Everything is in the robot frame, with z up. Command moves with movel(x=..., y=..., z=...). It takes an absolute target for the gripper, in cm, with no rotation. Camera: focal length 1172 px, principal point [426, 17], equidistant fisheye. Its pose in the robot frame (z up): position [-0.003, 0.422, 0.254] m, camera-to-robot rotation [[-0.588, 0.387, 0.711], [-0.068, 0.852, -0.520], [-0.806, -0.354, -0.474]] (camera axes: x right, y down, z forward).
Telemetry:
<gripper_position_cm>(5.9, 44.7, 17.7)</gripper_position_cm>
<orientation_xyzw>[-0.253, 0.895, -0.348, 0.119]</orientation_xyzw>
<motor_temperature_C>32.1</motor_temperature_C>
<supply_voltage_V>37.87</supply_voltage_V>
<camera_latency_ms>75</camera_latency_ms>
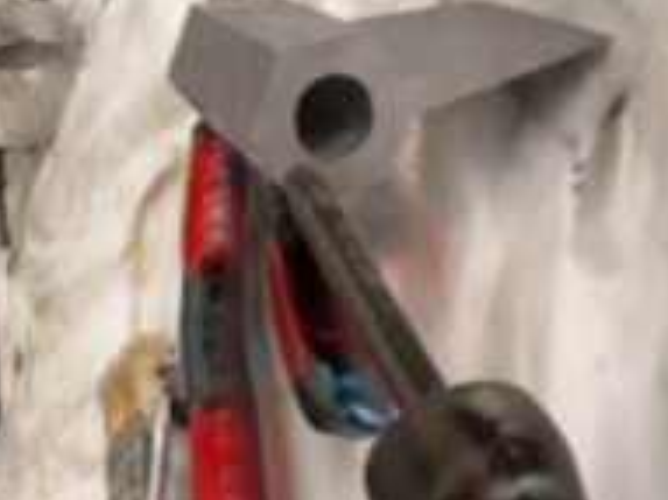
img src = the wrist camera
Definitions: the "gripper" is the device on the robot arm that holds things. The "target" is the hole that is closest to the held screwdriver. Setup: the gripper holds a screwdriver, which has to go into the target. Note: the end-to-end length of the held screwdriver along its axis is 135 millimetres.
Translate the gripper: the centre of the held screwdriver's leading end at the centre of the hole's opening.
movel(x=5.9, y=43.8, z=17.2)

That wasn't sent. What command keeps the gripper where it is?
movel(x=5.9, y=44.7, z=17.7)
